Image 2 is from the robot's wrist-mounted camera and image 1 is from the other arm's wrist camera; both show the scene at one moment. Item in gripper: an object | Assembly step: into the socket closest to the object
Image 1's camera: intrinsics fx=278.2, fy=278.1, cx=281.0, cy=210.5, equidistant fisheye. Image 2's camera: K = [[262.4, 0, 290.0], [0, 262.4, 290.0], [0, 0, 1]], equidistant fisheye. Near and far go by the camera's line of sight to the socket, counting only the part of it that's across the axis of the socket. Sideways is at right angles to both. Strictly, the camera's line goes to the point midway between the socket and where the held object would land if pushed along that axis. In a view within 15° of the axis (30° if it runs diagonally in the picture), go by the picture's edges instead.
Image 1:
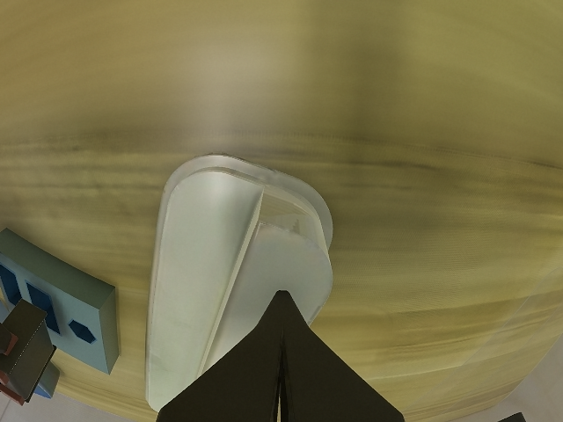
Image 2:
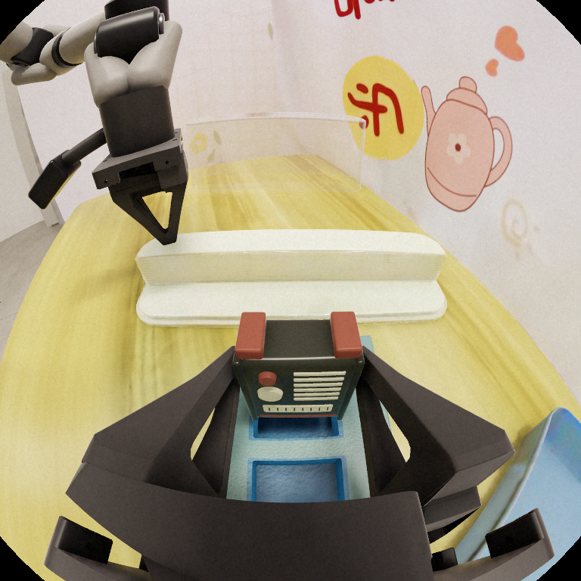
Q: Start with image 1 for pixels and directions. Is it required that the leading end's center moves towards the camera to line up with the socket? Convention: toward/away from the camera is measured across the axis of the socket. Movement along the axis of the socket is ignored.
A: No
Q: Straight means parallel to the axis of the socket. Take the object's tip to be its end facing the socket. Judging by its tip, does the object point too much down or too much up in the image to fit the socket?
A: up
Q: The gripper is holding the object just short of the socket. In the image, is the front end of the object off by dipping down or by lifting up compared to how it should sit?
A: up
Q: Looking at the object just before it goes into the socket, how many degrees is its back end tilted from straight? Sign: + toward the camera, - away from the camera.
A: +3°
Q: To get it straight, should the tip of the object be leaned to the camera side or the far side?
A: Lean it 3° to the camera side.
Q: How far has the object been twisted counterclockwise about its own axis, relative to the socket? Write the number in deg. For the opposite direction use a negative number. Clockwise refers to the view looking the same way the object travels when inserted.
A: -1
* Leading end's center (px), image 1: (40, 323)
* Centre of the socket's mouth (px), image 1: (43, 310)
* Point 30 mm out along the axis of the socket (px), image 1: (23, 335)
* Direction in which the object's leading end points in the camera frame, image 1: [-0.06, -0.43, 0.90]
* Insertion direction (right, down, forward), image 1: [0.01, -0.42, 0.91]
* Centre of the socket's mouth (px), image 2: (295, 417)
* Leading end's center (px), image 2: (297, 402)
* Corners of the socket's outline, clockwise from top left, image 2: (254, 397), (334, 396), (339, 435), (253, 438)
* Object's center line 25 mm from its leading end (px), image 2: (297, 381)
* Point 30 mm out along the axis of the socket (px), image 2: (297, 399)
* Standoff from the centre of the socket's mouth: 12 mm
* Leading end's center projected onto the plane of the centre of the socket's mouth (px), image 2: (296, 409)
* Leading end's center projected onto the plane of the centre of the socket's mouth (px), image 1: (48, 313)
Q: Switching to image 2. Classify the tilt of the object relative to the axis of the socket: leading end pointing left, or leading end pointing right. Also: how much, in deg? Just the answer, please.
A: 1 degree right
